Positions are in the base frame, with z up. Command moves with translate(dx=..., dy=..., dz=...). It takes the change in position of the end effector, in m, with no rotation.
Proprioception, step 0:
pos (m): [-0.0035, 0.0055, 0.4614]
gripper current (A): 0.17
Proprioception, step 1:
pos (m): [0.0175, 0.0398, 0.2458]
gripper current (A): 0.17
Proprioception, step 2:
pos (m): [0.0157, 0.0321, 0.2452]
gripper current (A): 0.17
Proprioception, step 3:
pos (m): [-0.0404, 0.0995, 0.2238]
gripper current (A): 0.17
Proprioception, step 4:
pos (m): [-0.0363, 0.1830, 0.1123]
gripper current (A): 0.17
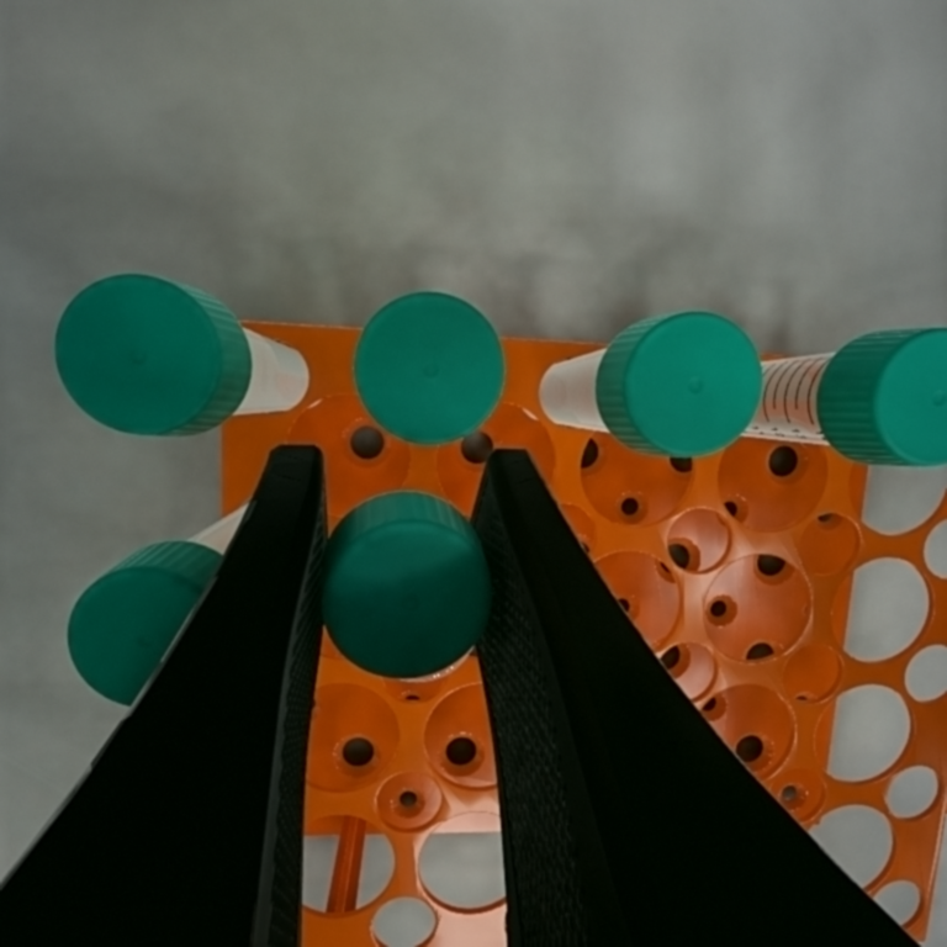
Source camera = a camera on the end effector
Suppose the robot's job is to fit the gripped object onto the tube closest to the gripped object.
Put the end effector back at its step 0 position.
translate(dx=0.0328, dy=-0.1775, dz=0.3491)

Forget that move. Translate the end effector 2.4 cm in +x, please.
translate(dx=0.0240, dy=0.0000, dz=0.0000)
